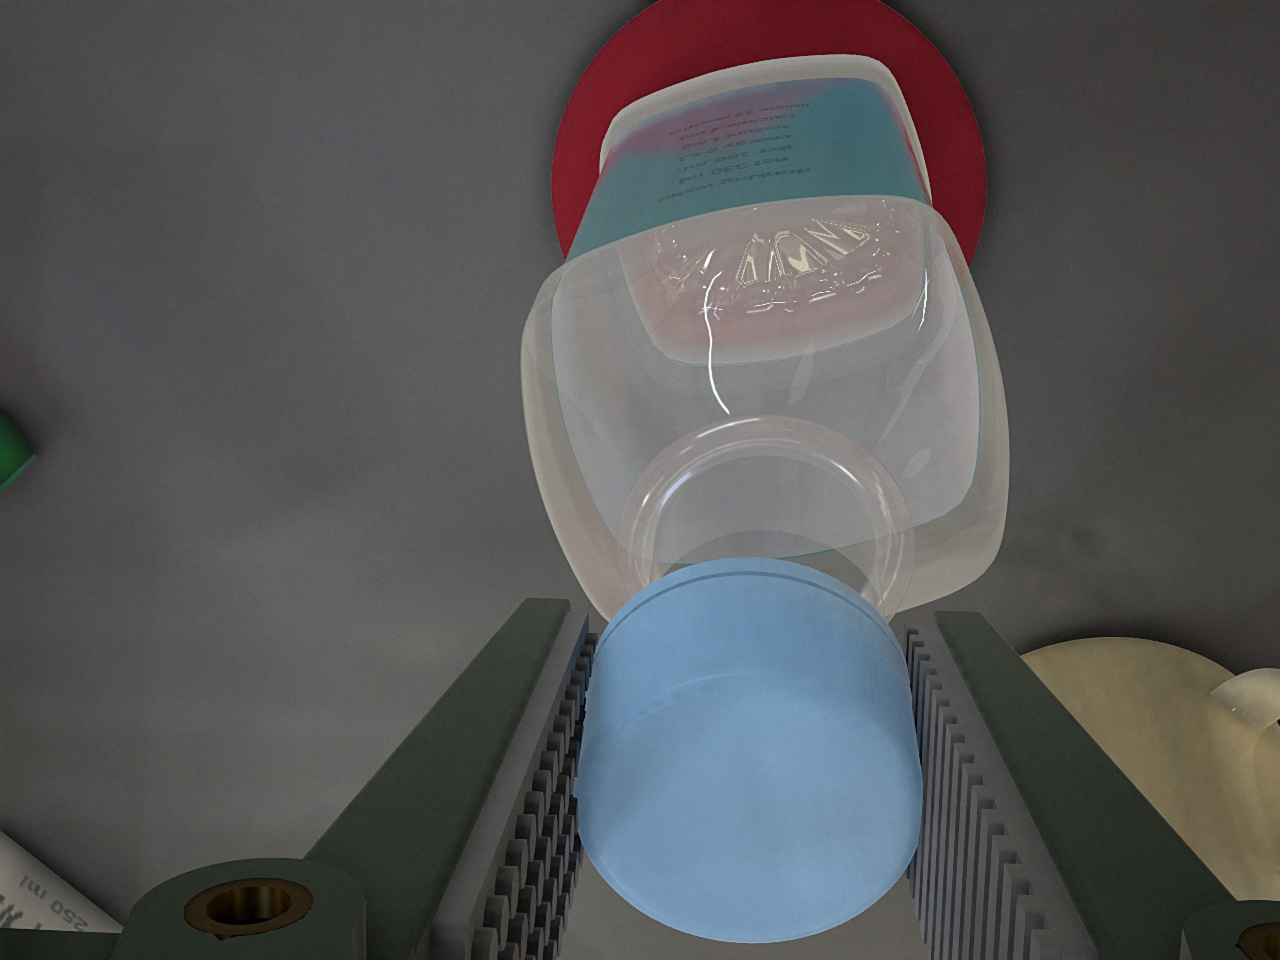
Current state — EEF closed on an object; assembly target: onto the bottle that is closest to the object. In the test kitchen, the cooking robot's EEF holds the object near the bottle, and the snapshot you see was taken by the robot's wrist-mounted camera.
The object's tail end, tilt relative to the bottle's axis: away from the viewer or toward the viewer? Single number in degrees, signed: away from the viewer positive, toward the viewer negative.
1

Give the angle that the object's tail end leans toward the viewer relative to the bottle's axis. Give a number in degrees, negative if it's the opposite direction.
-1

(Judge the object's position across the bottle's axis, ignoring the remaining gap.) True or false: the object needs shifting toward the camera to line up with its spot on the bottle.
True

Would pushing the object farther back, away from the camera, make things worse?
Yes
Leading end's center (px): [747, 692]
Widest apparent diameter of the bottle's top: 299 px
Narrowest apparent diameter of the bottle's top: 259 px
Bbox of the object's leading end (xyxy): [589, 554, 909, 816]
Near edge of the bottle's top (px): [767, 418]
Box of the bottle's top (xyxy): [616, 419, 915, 679]
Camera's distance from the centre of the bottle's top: 16.6 cm
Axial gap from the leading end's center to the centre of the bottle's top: 24.4 mm
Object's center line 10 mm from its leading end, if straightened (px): [746, 754]
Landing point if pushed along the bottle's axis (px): [750, 567]
